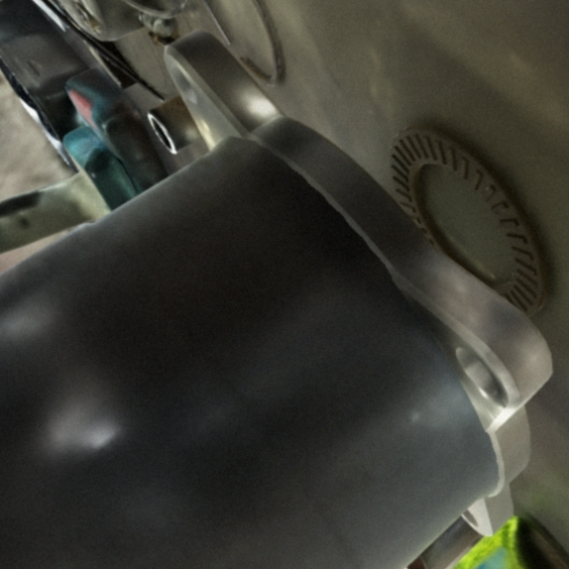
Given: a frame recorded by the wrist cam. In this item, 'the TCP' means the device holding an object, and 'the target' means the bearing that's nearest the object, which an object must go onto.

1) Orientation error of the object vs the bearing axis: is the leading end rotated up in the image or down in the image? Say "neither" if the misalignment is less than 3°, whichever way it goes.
neither

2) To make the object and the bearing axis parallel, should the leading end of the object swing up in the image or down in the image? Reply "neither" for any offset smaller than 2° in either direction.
neither

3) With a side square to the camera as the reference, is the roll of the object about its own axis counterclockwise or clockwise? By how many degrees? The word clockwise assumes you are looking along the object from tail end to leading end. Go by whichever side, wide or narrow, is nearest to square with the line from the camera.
Counterclockwise, 28°

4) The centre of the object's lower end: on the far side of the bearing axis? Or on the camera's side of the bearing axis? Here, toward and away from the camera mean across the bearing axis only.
Far side

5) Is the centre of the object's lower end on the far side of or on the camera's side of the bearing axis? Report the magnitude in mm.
Far side, 3.0 mm

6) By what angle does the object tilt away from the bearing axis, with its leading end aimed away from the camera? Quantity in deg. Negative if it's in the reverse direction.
0

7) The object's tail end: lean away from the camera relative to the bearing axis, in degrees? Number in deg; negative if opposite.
0
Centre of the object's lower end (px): x=370, y=294
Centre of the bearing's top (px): x=458, y=229
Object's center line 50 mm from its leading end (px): x=220, y=407
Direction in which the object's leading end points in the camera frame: [0.75, -0.56, 0.35]
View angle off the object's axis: 74°
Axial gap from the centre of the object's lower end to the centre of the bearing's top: 32.2 mm
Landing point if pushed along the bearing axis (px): x=455, y=232
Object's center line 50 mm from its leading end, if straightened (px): x=218, y=404
